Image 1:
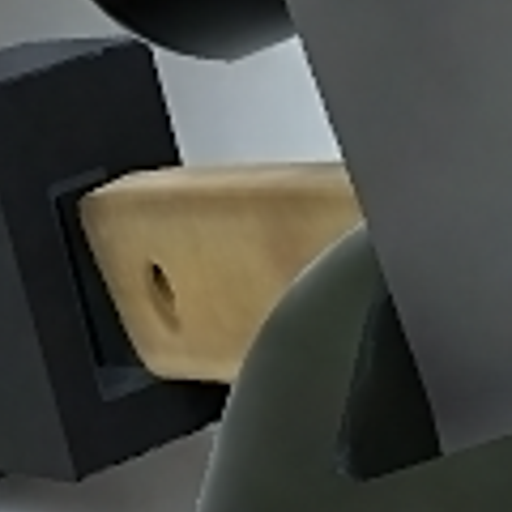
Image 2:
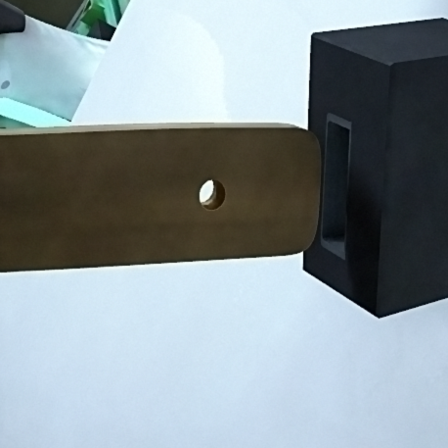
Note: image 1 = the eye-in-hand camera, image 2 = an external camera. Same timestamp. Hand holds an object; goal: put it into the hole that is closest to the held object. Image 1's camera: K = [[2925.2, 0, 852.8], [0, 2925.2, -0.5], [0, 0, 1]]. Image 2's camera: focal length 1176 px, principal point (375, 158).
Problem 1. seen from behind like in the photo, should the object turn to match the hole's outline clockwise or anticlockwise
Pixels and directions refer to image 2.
clockwise
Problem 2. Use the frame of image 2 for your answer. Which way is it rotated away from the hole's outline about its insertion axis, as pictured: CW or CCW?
CCW
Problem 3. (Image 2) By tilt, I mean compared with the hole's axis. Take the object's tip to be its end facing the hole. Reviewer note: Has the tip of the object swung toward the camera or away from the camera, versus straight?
The tip has swung 7° toward the camera.
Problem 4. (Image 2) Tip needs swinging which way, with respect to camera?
Away from the camera.
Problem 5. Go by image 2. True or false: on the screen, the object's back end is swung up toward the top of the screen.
True
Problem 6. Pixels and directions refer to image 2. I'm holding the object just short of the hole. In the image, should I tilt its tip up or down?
Up
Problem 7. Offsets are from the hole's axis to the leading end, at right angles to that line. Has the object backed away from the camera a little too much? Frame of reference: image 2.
No
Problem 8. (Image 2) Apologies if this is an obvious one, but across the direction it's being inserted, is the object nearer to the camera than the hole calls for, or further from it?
nearer
